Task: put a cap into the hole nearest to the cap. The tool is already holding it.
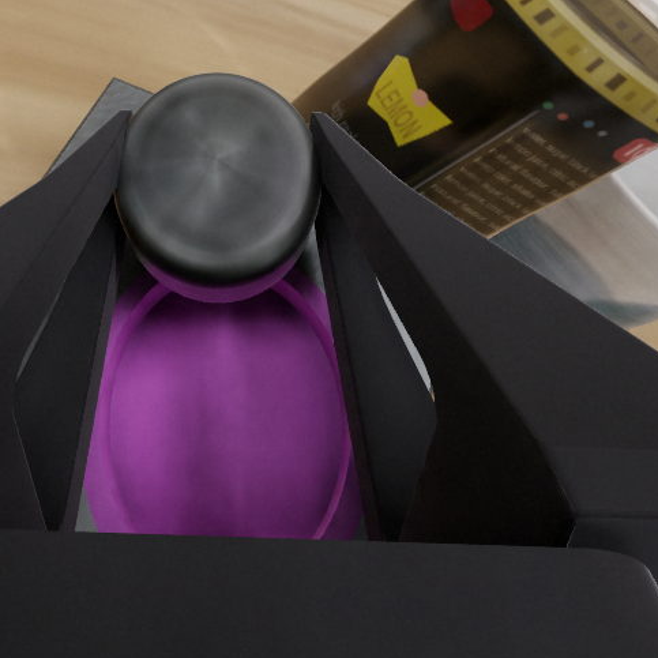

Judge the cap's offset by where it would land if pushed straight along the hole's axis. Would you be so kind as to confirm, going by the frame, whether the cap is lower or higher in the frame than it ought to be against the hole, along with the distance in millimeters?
Higher, 33 mm

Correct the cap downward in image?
Yes

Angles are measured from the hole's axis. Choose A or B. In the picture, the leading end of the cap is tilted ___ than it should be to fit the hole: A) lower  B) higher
B
